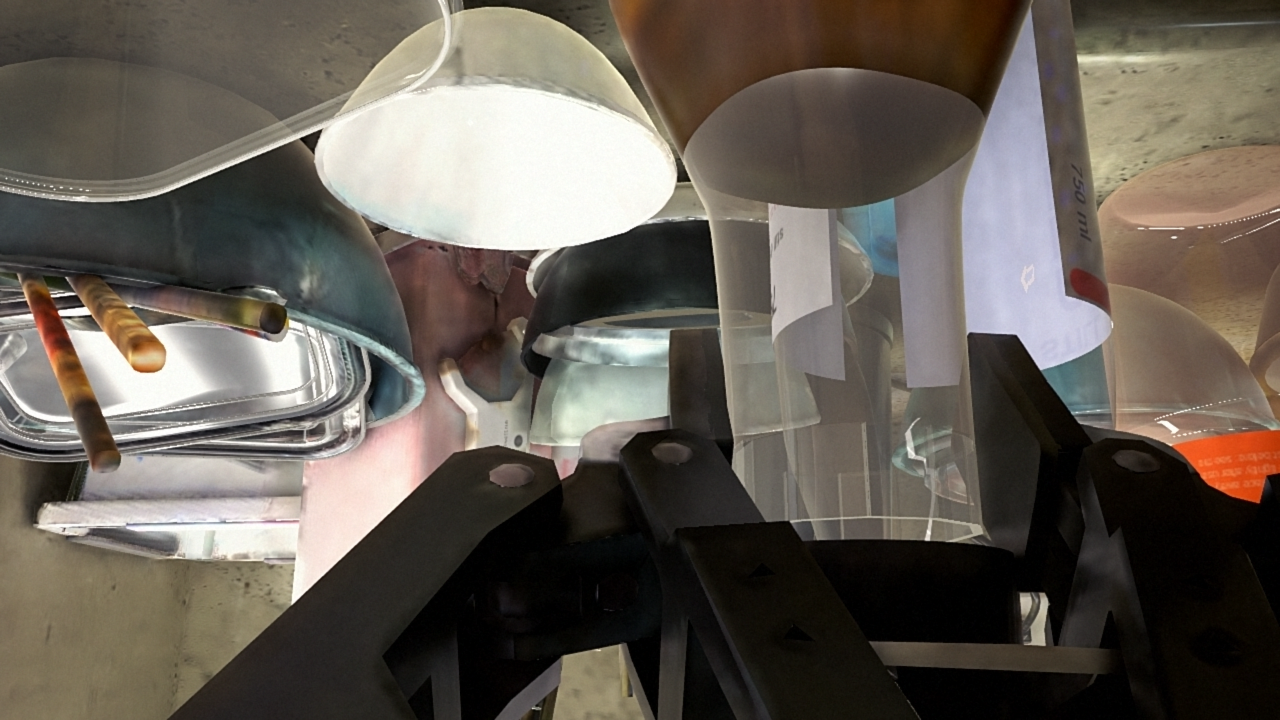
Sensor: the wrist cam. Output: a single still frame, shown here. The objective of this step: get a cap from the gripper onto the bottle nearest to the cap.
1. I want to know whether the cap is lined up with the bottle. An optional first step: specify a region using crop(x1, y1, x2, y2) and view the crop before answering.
crop(630, 260, 1090, 720)
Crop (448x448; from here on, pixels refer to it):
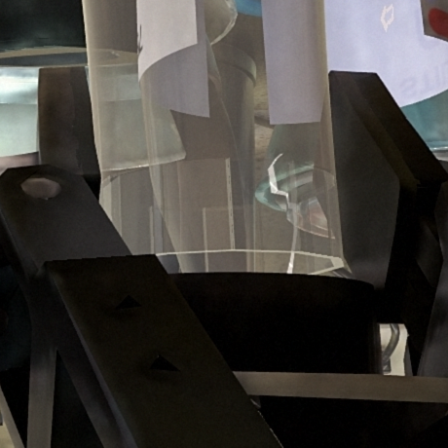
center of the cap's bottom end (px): (222, 289)
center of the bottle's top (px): (218, 267)
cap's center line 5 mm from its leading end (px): (224, 325)
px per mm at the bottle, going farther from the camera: 0.9
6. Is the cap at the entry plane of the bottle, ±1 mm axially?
no
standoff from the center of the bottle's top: 0.36 cm
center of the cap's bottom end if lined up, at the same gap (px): (219, 292)
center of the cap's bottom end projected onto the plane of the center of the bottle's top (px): (221, 263)
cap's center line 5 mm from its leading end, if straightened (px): (225, 325)
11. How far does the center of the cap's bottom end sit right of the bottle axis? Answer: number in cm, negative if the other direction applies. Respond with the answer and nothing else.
0.05
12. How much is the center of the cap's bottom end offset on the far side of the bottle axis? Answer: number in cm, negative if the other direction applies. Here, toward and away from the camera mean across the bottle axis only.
-0.45
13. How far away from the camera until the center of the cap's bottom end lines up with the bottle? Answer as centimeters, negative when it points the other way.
0.45
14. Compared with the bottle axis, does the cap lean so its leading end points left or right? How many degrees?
right, 1°
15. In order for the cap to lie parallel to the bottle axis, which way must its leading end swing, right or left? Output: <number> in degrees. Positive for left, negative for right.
1
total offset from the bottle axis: 0.45 cm
